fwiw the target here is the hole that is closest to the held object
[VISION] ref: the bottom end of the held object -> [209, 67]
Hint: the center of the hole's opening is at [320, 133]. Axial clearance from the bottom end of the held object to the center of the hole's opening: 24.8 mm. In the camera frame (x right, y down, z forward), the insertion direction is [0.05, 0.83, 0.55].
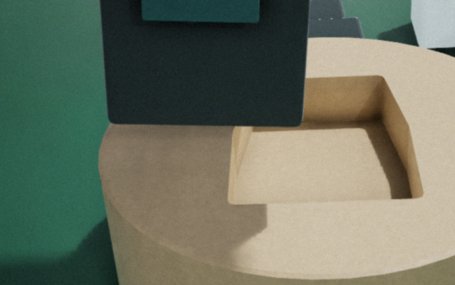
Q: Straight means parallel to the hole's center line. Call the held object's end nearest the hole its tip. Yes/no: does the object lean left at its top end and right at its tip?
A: no

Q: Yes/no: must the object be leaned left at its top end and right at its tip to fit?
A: yes

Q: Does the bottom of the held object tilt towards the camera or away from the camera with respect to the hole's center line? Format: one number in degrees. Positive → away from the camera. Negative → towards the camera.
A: 0

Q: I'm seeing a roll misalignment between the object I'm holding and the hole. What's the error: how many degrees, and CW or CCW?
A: 2° CCW

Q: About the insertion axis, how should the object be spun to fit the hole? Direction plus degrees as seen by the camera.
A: CW 2°

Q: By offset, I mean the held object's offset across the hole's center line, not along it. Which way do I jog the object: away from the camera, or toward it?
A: away

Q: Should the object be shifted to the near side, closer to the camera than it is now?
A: No

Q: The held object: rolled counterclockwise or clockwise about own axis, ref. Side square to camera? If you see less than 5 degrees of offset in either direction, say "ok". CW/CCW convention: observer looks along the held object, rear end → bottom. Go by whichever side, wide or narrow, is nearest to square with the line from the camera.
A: ok

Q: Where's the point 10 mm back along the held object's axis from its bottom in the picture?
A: [209, 32]

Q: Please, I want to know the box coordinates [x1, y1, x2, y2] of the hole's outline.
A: [228, 75, 423, 204]

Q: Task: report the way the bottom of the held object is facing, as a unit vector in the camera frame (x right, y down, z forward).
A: [-0.03, 0.83, 0.55]

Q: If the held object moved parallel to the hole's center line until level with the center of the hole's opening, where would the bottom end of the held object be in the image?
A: [216, 147]
